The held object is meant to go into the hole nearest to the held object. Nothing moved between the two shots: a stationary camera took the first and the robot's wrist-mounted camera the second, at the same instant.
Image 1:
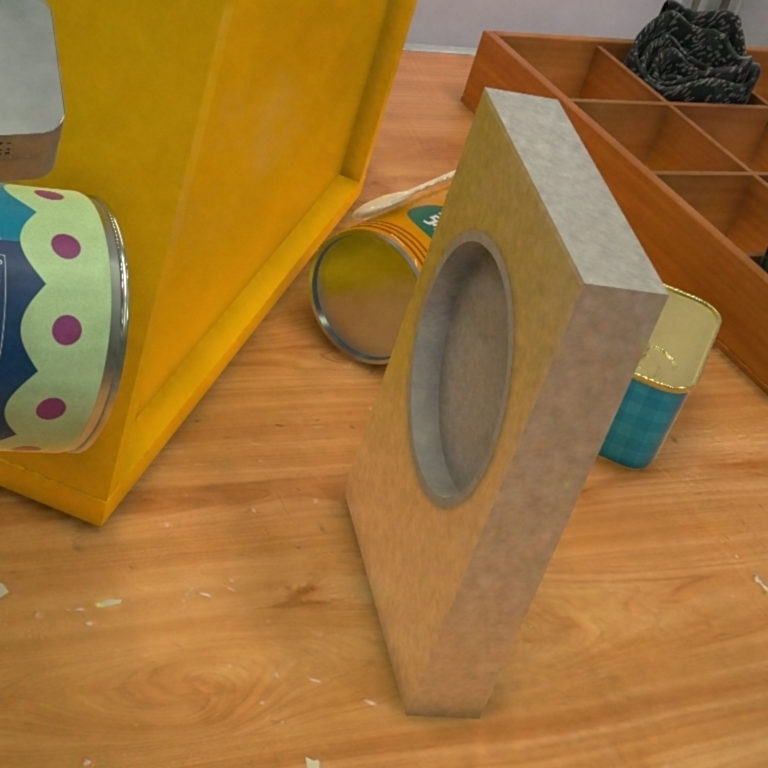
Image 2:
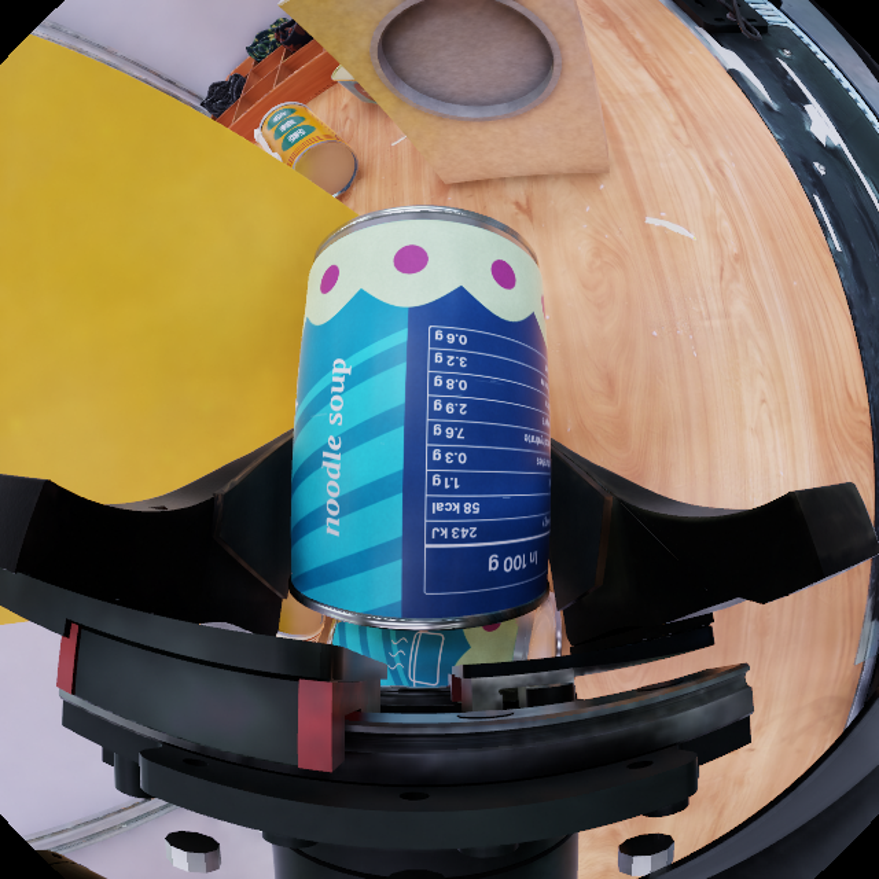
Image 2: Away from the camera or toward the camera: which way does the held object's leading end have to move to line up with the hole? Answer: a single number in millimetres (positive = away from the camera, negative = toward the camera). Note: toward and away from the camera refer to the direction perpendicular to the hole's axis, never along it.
1
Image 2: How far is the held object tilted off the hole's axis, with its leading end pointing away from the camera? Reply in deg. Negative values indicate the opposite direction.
8.3
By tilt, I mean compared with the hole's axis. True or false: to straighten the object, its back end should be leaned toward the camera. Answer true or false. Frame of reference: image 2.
false
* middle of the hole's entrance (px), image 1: (456, 368)
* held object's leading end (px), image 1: (84, 323)
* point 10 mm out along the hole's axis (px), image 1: (430, 365)
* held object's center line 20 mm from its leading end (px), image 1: (24, 319)
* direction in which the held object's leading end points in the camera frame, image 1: [0.87, 0.06, 0.48]
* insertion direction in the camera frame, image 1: [0.94, 0.11, 0.32]
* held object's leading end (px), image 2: (425, 274)
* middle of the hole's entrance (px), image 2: (464, 62)
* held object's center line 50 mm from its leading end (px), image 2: (421, 404)
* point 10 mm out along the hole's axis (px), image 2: (462, 72)
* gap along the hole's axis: 131 mm
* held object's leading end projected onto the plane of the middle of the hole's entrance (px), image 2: (464, 61)
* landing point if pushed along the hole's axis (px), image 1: (457, 367)
